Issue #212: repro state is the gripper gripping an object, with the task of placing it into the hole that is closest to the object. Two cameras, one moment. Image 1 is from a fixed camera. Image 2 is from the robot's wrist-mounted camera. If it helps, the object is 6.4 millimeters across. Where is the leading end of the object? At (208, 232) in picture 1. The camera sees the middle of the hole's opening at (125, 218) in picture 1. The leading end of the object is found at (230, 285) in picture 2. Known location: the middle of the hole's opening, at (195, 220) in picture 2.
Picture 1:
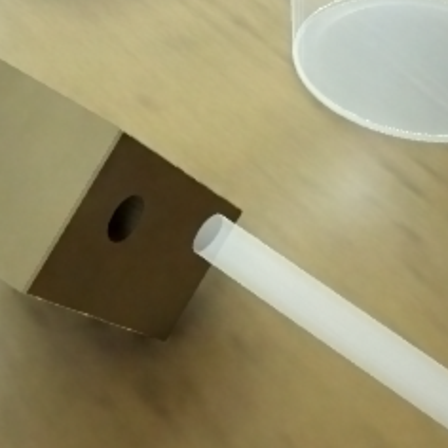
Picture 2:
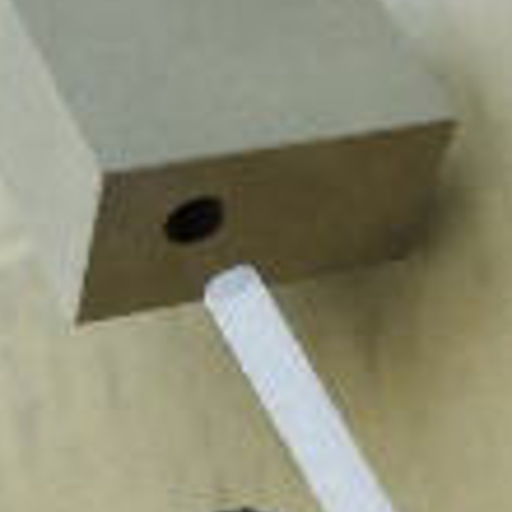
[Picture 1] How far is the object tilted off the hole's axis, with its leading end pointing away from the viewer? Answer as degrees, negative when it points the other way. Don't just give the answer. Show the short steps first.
If it were straight, the object would be seen about 64° from end-on
It's seen about 67° from end-on
Its rear end leans 67 - 64 = 3° away from the viewer, so its leading end points toward the viewer
Answer: -3

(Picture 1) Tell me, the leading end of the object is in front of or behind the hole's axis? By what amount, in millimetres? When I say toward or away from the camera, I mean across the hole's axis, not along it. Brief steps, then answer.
Picture 1: leading end at (208, 232), hole at (125, 218)
Picture 2: leading end at (230, 285), hole at (195, 220)
Let g be the gap along the axis, d the offset away from picture 1's camera, and s the offset downward in picture 1
s ≈ -4.5 mm
In picture 1 it looks 11.0 mm out along the axis: 0.87 g + 0.49 d + 0.01 s = 11.0
In picture 2 it looks -0.1 mm across the axis (right is positive): 0.87 d - 0.5 s = -0.1
Solving: g = 14.2 mm, d = -2.7 mm
Answer: In front, 2.7 mm

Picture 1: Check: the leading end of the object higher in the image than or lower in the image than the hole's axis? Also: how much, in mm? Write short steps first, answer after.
Leading end at (208, 232), hole at (125, 218)
Gap along the axis ≈ 14.2 mm
Pushed straight in, it lands at (133, 188)
Its miss has a component of 30.0 px toward the top of the picture
Scale that way ≈ 6.74 px/mm
Offset = 30.0 / 6.74 = 4.5 mm
Answer: Higher, 4.5 mm

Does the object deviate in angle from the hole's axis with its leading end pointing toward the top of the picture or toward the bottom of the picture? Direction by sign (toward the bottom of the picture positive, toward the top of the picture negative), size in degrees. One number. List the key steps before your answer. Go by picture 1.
Leading end at (208, 232)
30 mm back along its center line: (380, 352)
If it were straight, that would be at (385, 339)
The difference has a component of 13.4 px toward the bottom of the picture
At about 7.65 px/mm, that's 13.4 / 7.65 = 1.8 mm
Its rear end leans asin(1.8 / 30) = 3° that way, so its leading end points toward the top of the picture
Answer: -3

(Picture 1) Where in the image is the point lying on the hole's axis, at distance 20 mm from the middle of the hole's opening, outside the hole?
(230, 283)

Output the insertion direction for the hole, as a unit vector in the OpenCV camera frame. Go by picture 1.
[-0.77, -0.43, 0.47]

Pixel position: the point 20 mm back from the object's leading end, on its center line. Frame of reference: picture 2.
(309, 423)

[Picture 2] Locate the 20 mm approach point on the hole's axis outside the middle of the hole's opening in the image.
(263, 343)

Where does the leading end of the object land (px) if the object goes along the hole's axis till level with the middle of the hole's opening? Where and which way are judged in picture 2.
(181, 197)
